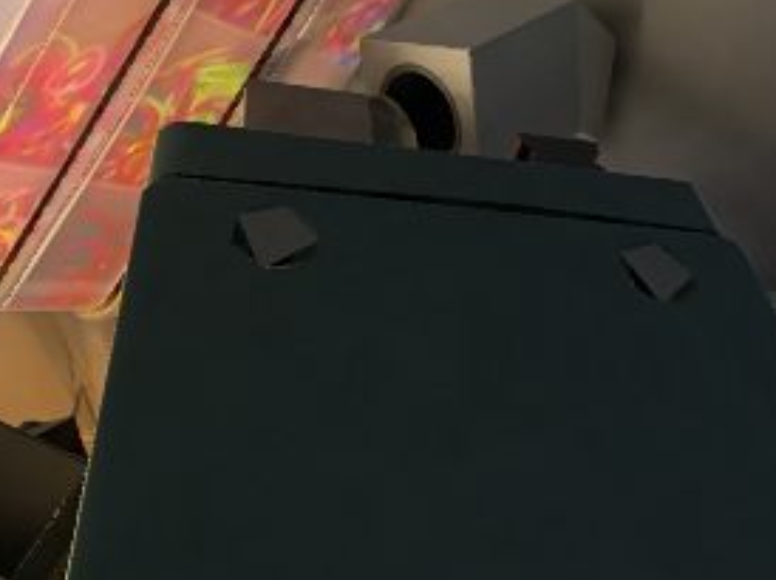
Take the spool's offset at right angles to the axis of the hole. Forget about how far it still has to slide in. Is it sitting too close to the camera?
No
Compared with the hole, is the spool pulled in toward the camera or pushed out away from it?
Pushed out
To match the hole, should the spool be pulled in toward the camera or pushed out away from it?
Pulled in
